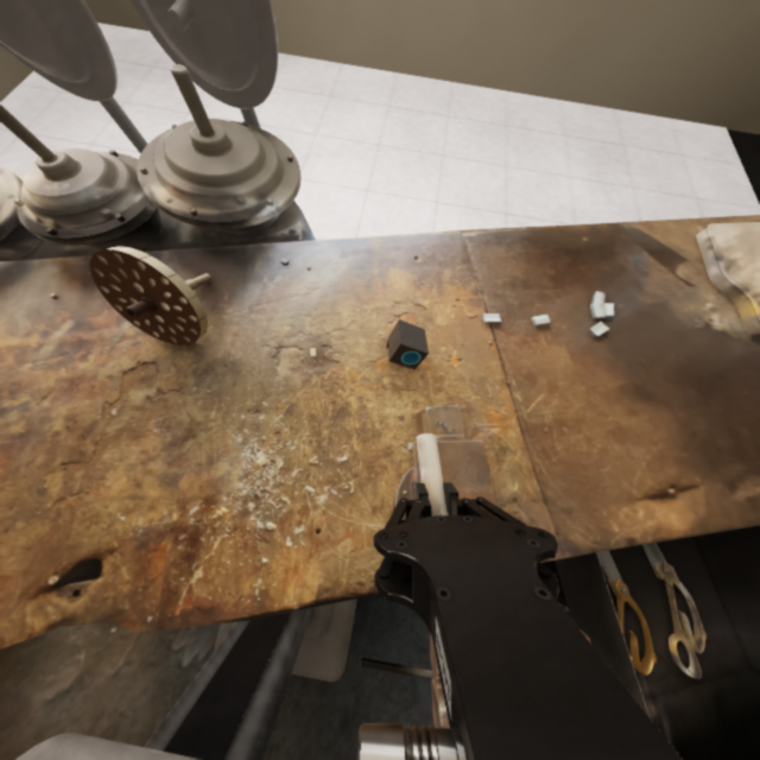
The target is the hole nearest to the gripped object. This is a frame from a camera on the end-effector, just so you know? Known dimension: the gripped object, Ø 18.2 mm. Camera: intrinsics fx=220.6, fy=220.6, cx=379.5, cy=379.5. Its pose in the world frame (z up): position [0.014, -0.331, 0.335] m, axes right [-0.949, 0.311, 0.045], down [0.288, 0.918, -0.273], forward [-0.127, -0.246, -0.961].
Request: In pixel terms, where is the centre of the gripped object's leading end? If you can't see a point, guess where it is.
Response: (426, 436)

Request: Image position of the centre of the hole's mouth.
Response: (410, 358)

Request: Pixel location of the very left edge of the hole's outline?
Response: (402, 359)

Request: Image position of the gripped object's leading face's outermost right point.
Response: (435, 436)

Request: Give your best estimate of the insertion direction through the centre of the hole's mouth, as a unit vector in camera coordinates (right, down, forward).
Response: [0.01, -0.78, 0.62]

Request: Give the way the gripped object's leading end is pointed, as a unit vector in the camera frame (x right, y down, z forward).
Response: [-0.01, -0.83, 0.55]

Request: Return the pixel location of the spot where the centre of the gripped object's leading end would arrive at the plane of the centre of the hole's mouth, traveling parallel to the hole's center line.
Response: (415, 350)

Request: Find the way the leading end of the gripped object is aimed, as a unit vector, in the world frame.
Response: [-0.30, -0.90, -0.31]

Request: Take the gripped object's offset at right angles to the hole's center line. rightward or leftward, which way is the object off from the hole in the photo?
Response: rightward

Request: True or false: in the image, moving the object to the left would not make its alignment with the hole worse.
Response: True

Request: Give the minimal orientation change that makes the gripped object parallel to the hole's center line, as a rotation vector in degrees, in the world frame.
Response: [5, -1, -2]

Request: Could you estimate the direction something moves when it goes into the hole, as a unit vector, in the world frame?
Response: [-0.32, -0.87, -0.38]

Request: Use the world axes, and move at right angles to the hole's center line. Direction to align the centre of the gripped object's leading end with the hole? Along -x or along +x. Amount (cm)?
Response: +x, 0.50 cm

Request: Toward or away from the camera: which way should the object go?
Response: Away from the camera

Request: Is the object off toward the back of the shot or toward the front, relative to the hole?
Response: Toward the front
